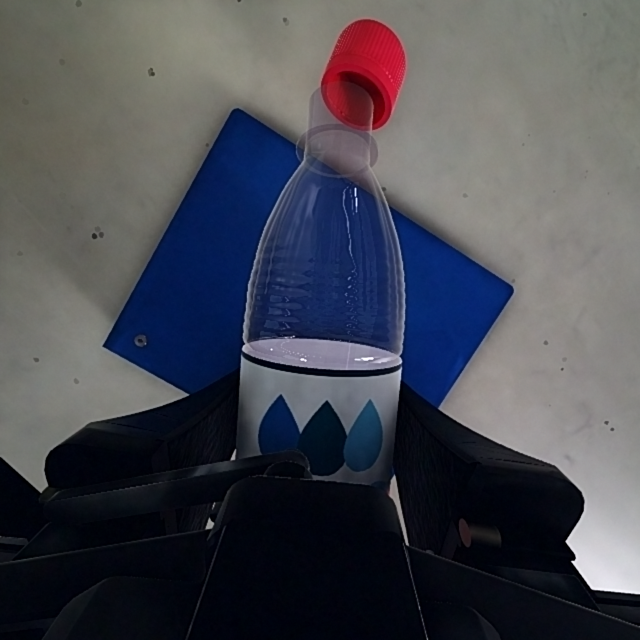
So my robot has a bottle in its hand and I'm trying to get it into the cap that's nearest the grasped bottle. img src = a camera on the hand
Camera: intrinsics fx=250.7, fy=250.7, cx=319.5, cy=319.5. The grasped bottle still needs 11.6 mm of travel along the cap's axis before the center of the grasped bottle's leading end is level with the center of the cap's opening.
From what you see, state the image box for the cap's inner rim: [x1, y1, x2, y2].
[326, 71, 385, 126]
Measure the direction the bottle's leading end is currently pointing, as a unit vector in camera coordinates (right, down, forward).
[0.08, -1.00, -0.05]
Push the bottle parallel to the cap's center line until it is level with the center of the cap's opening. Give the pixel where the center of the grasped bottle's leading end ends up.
[351, 80]
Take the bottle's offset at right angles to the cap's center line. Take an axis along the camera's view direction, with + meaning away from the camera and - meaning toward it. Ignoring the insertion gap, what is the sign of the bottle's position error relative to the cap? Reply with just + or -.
-
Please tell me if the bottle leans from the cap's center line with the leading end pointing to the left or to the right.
Left
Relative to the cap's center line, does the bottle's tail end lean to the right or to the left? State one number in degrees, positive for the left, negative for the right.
-17
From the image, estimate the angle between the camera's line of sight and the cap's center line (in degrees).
54 degrees
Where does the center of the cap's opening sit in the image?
[355, 101]
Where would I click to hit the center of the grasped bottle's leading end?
[340, 110]
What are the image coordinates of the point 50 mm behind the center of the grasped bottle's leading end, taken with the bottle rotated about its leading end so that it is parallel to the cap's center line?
[294, 232]
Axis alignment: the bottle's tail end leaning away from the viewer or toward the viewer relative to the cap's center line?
Toward
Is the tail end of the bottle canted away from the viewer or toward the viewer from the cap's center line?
Toward
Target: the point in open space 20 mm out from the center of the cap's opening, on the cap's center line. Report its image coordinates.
[337, 147]
